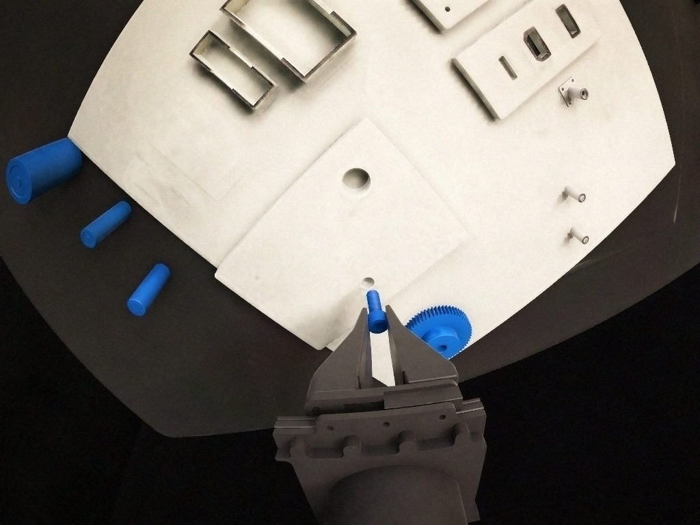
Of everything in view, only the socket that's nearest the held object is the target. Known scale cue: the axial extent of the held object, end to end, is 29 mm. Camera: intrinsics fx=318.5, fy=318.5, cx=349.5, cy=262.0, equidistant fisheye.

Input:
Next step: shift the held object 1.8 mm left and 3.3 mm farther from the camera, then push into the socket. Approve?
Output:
No. Swing the held object's rear end 5° closer to the camera, pivoting on its leading end. Then make that move, and push it straight in.
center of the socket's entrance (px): (368, 282)
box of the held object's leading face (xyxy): [366, 289, 378, 299]
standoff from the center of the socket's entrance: 18.6 mm
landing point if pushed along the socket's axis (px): (369, 278)
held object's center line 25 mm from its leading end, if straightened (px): (376, 319)
